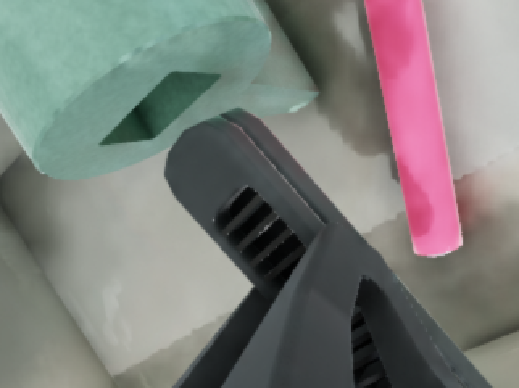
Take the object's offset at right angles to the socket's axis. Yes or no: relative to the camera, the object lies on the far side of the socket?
No
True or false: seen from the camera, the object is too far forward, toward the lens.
True
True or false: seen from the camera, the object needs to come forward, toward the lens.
False
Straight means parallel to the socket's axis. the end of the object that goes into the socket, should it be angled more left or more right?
right
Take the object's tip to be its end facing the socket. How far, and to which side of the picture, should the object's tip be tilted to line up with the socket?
10° to the right
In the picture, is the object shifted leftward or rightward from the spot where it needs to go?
It's shifted rightward.
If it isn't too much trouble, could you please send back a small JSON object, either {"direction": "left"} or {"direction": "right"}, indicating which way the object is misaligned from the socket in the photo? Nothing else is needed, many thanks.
{"direction": "right"}
